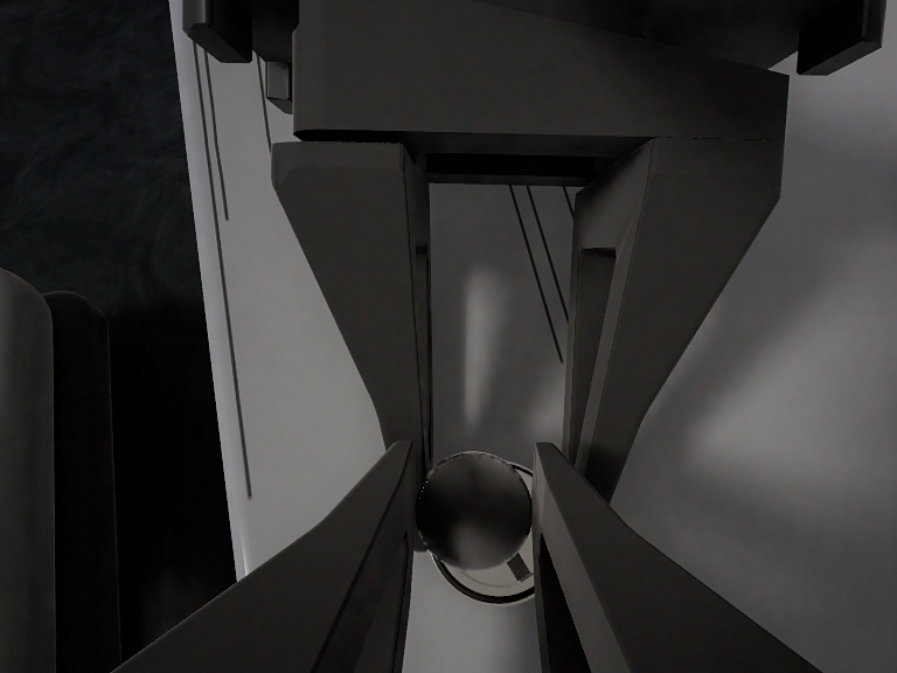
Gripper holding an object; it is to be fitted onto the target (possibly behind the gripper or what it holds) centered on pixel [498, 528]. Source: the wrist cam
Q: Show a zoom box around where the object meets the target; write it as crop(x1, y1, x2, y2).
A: crop(310, 330, 620, 640)
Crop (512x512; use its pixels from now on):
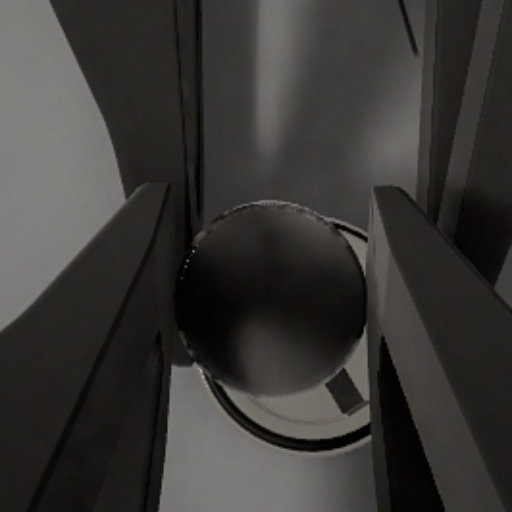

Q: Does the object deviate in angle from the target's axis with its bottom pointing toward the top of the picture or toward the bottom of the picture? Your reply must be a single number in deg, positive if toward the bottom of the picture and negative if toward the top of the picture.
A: -16

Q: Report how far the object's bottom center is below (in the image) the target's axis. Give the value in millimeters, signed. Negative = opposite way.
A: -1.9

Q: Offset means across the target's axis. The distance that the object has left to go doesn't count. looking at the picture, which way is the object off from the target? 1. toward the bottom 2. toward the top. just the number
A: 2

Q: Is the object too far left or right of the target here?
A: left

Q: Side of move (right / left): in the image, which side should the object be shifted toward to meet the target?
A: Right

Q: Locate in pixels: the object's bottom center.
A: [270, 296]

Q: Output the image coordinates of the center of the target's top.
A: [311, 328]

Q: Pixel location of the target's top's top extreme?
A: [308, 222]

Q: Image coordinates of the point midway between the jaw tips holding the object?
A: [271, 231]

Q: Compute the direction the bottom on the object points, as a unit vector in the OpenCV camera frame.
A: [0.03, 0.07, 1.00]

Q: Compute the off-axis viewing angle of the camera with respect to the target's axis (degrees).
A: 5°

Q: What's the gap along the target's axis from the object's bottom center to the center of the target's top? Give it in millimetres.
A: Unclear when looking along the axis: probably 17 to 33 mm. A look from the side would help.

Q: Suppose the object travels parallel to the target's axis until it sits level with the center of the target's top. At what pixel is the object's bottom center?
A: [266, 311]
